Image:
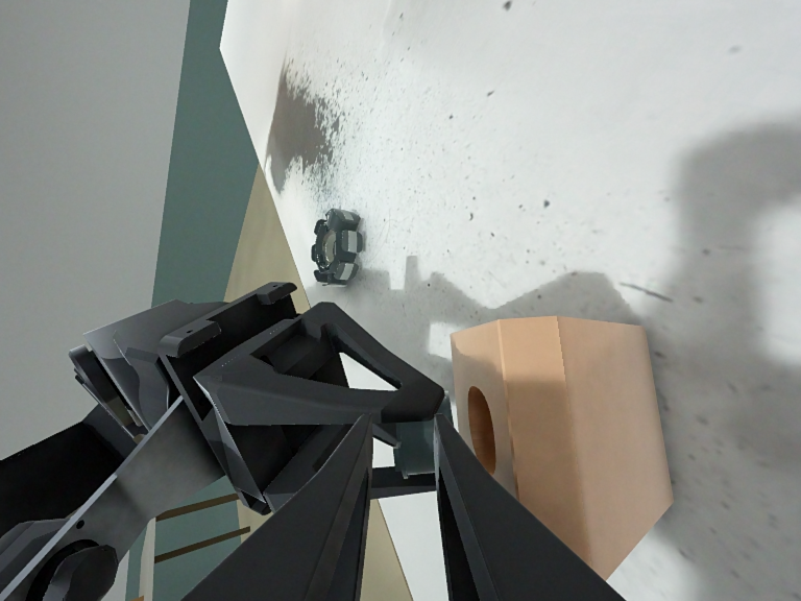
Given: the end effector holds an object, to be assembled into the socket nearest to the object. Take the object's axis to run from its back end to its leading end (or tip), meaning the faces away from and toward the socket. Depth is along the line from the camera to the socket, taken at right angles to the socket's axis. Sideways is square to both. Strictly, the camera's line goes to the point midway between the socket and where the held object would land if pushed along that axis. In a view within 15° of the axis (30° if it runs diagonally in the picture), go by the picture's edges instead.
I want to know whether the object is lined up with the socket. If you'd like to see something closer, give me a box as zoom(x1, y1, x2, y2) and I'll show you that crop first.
zoom(370, 340, 550, 520)
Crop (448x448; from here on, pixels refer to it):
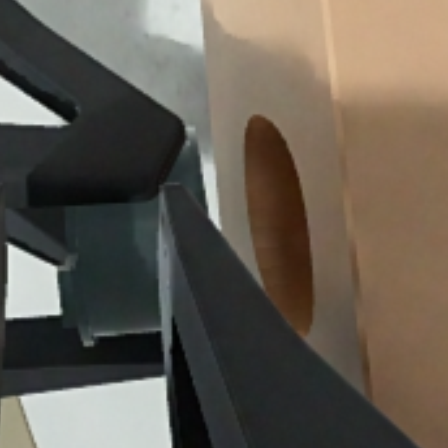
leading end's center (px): (209, 222)
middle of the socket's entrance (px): (273, 218)
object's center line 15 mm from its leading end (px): (113, 231)
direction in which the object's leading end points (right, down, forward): [0.99, -0.14, -0.09]
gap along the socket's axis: 8.2 mm
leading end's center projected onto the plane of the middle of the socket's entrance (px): (261, 218)
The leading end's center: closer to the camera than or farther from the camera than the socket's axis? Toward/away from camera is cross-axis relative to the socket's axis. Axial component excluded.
farther
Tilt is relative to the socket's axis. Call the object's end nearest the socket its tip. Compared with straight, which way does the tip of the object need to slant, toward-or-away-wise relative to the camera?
Away from the camera
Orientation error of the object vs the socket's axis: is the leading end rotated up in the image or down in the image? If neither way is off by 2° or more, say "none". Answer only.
none
